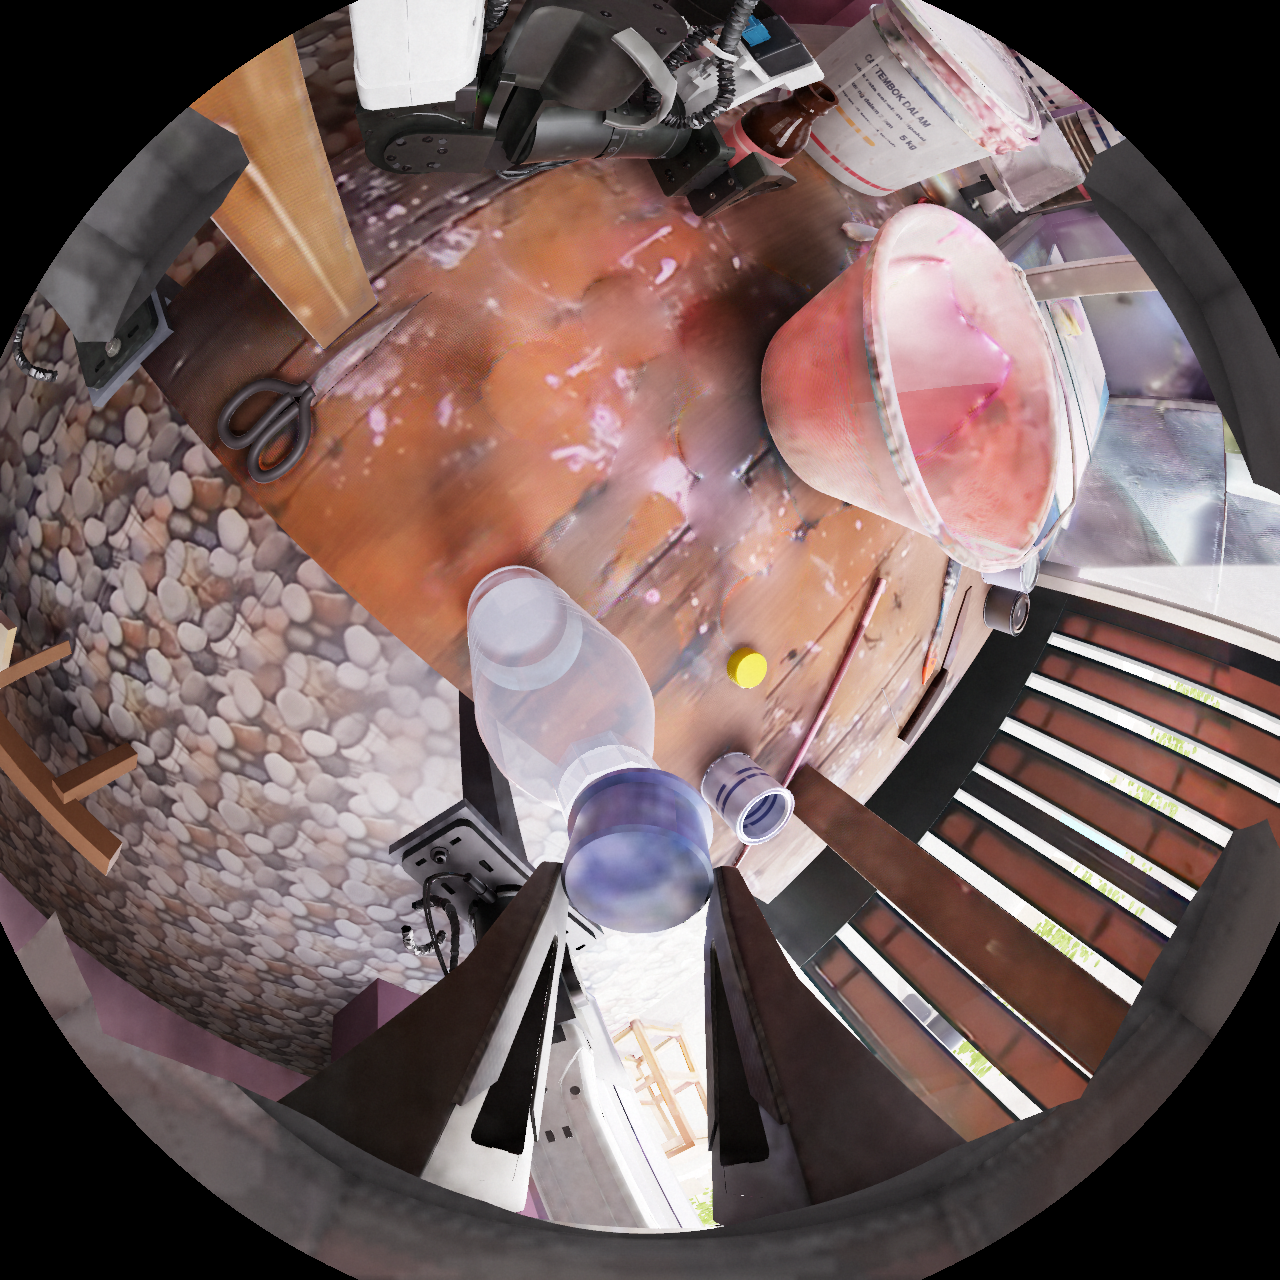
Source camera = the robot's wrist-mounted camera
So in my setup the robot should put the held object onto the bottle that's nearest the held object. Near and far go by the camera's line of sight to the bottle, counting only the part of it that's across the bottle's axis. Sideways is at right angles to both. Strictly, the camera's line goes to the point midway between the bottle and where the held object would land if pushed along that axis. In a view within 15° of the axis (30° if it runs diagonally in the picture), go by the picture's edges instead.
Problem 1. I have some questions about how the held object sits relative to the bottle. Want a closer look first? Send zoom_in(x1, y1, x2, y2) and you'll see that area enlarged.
zoom_in(500, 690, 730, 920)
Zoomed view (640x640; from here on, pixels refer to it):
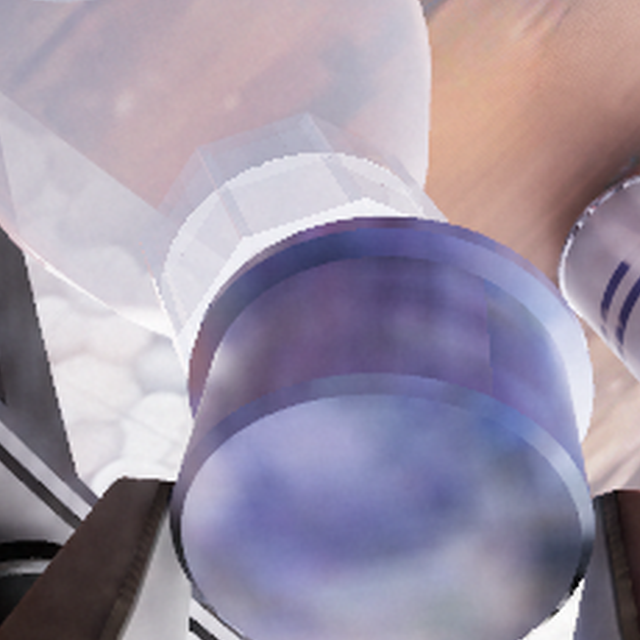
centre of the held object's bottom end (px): (390, 387)
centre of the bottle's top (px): (334, 336)
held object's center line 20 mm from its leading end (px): (380, 549)
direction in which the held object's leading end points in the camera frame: [0.03, -0.23, 0.97]
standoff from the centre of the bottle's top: 7.3 mm
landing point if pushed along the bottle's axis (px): (360, 338)
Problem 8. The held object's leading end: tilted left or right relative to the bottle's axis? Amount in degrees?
right, 19°
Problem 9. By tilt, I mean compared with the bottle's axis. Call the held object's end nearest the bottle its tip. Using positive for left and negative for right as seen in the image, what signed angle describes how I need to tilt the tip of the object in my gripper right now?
19°
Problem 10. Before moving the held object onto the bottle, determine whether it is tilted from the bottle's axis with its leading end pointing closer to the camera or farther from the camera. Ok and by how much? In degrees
farther, 12°
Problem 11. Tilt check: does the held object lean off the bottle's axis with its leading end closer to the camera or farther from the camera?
farther
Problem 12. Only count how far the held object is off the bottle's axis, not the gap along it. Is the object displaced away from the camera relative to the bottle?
Yes
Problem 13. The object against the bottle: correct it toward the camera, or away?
toward the camera
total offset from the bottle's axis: 2.5 mm
